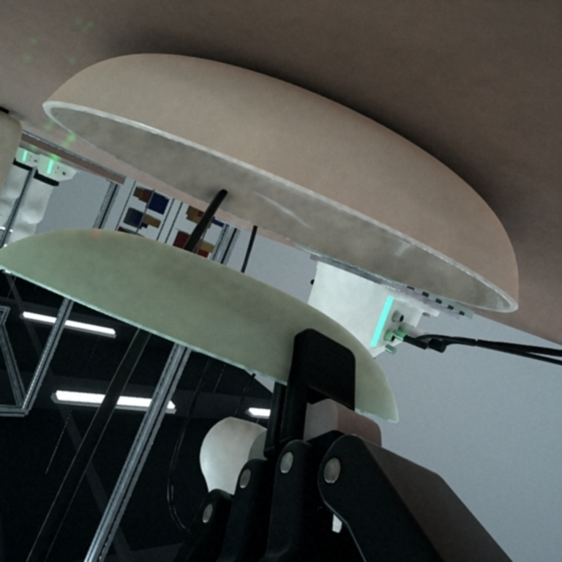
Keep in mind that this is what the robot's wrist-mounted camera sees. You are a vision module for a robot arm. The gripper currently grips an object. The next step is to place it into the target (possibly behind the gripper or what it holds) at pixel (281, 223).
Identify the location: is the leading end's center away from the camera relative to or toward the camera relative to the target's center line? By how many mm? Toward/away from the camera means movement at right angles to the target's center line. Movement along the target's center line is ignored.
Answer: Hard to tell from this view: probably between 19 mm away and 40 mm away. A closer look or another angle would help.
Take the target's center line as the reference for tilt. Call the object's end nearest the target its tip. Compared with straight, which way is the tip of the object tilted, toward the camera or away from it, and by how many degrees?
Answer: Away from the camera, 12°
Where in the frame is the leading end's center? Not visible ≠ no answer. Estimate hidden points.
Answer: [228, 286]
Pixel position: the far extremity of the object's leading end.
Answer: [227, 297]
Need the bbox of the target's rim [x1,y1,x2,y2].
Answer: [49, 107, 509, 310]
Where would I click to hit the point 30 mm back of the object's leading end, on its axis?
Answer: [205, 340]
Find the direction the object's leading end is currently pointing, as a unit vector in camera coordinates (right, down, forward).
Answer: [0.37, -0.91, 0.17]
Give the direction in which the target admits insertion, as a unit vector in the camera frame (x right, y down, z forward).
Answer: [0.39, -0.92, -0.04]
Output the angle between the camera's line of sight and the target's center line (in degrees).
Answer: 85°
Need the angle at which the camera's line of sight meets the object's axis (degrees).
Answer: 84°
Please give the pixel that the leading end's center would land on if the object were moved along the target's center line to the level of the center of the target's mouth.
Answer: [257, 218]
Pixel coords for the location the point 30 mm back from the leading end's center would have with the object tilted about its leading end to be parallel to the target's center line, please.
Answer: [206, 339]
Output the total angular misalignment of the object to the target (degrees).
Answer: 12°
